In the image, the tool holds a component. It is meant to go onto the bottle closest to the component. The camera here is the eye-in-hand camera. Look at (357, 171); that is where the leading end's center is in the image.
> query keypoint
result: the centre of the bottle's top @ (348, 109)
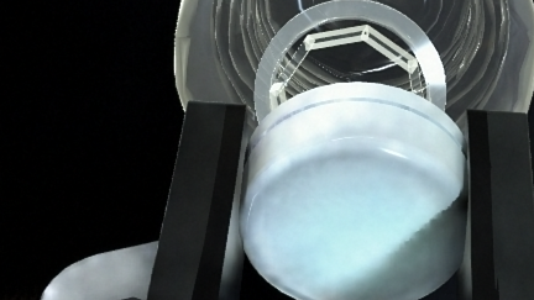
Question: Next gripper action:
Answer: Swing the component's tail end 26° up in the image, pivoting on its leading end. Move the component 2.2 mm left and 2.9 mm up in the image. Then slide it straight on.
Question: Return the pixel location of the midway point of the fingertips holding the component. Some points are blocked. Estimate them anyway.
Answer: (355, 159)
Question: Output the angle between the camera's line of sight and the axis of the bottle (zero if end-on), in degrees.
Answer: 11°
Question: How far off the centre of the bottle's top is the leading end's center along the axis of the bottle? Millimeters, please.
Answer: Hard to tell when looking along the axis: about 22 to 41 mm. A look from the side would settle it.
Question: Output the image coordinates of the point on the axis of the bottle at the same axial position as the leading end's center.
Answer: (339, 148)
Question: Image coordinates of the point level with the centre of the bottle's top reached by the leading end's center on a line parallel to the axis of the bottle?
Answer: (363, 129)
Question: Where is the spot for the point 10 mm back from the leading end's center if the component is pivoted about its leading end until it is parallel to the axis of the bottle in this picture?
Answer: (354, 191)
